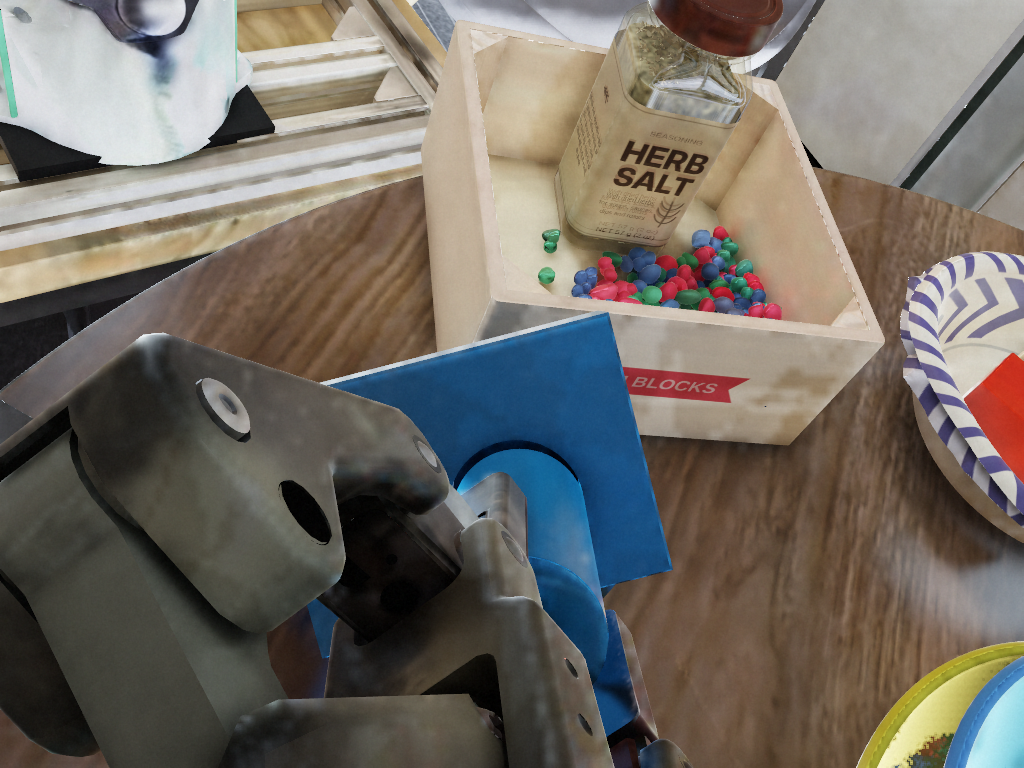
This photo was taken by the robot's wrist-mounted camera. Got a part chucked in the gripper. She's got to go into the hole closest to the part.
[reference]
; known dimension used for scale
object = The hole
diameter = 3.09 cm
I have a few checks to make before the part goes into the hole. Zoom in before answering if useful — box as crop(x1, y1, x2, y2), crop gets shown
crop(400, 390, 670, 660)
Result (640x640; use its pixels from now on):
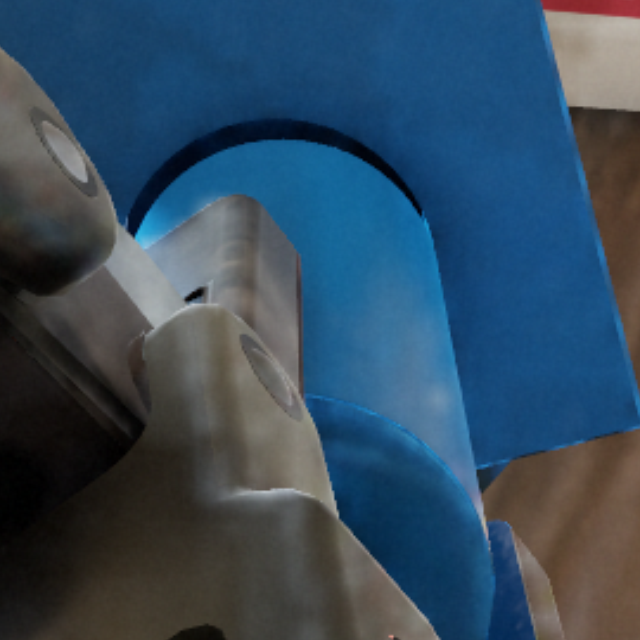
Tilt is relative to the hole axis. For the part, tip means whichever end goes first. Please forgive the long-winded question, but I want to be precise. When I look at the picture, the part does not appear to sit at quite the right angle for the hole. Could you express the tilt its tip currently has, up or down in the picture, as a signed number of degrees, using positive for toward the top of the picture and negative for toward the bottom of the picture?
+8°
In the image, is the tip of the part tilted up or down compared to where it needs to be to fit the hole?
up
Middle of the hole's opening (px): (275, 278)
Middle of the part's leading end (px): (282, 287)
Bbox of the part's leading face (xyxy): [128, 138, 438, 432]
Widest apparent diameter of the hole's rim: 322 px
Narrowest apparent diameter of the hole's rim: 314 px
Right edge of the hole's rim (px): (437, 278)
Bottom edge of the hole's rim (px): (275, 436)
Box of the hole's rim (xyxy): [115, 119, 436, 435]
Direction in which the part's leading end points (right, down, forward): [0.01, -0.22, 0.97]
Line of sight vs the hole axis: 12°
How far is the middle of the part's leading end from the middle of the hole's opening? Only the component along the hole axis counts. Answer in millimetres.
Unclear from nearly end-on: probably 1 to 24 mm. A look from the side would help.
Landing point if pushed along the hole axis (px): (282, 277)
